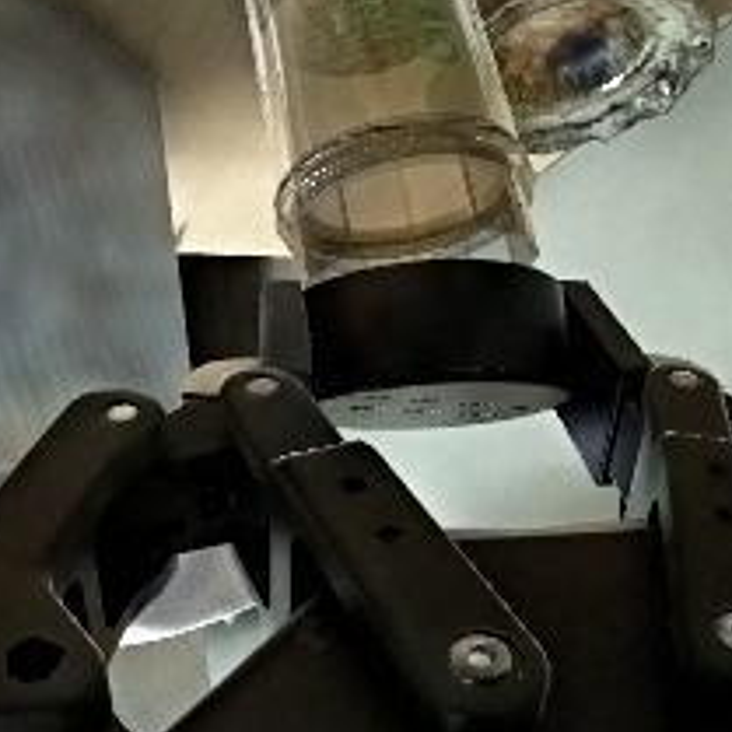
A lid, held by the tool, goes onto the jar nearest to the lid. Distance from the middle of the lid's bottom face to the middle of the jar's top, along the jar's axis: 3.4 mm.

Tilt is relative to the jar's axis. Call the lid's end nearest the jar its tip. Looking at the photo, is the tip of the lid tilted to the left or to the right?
To the right.

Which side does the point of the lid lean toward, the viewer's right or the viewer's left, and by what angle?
The viewer's right, 7°

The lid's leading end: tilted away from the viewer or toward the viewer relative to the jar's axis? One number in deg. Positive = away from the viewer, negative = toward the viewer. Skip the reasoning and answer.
-3

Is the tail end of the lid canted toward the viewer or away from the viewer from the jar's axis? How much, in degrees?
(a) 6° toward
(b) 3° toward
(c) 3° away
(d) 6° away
c
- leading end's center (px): [426, 302]
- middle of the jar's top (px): [421, 277]
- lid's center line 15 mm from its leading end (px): [432, 383]
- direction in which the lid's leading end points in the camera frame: [-0.02, -0.97, 0.24]
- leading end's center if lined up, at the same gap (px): [425, 295]
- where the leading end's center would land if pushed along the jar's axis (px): [422, 285]
